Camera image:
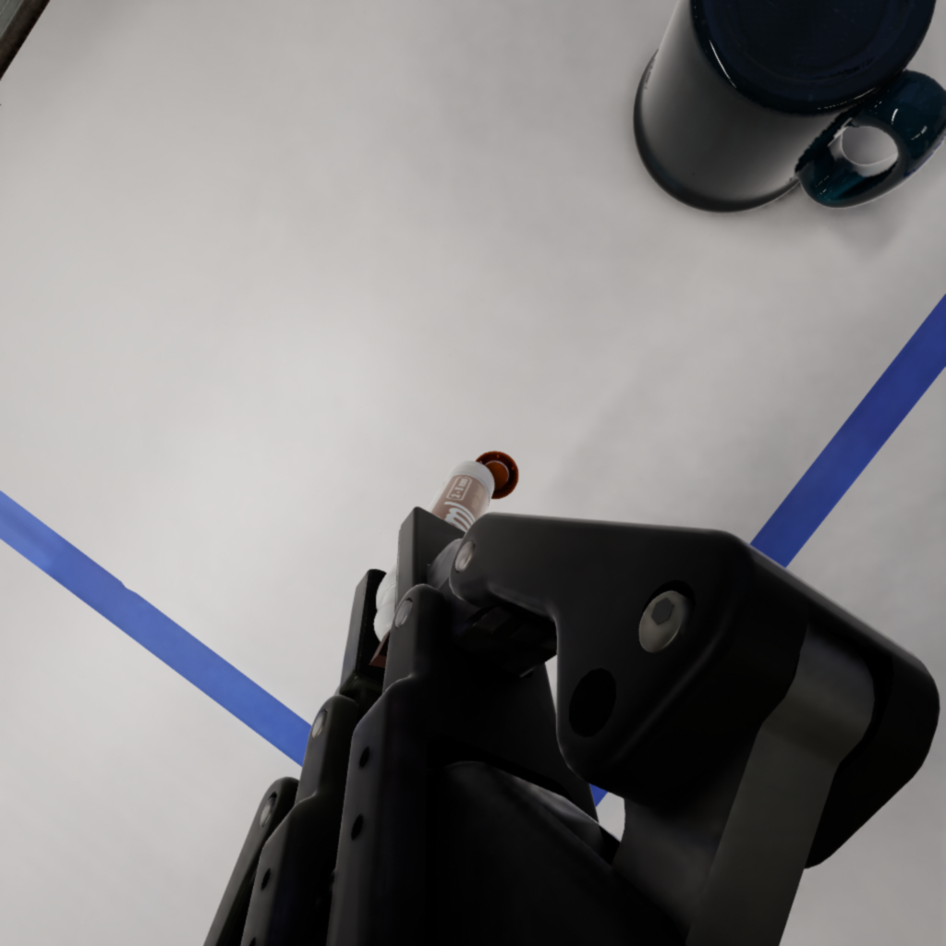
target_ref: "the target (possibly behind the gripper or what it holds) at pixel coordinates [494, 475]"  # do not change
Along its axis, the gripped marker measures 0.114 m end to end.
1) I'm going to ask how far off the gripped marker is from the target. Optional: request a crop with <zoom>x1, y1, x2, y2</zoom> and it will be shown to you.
<zoom>420, 420, 560, 560</zoom>
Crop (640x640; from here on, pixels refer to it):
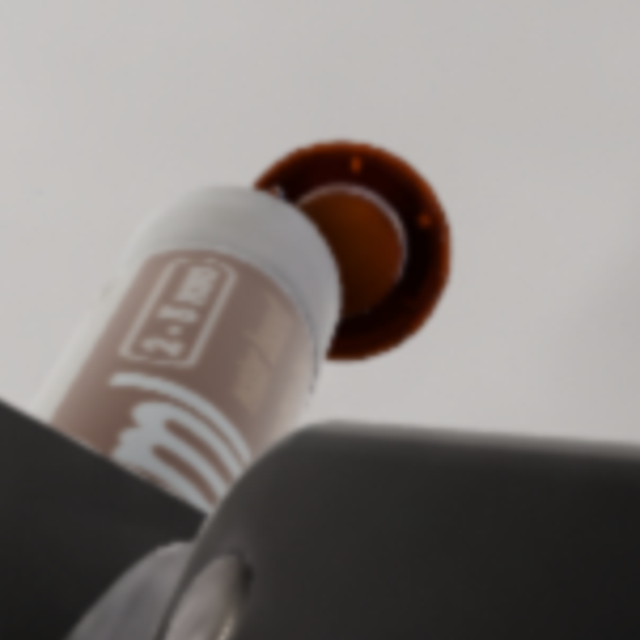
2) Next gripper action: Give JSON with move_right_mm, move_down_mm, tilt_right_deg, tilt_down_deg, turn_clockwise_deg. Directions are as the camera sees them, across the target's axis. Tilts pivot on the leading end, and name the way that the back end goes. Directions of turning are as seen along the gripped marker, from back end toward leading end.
{"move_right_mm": 8.5, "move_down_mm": -2.6, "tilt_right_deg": 5, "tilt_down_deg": -14, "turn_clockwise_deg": 0}
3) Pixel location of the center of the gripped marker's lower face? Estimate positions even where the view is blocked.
(230, 290)
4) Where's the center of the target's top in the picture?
(339, 254)
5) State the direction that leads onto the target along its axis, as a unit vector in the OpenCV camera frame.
[0.05, -0.04, 1.00]
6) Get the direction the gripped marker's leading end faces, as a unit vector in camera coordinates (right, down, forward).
[0.14, -0.28, 0.95]
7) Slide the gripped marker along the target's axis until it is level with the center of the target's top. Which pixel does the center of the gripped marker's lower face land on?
(233, 287)
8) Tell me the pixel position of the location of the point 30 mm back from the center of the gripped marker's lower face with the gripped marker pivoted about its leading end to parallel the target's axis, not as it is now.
(205, 316)
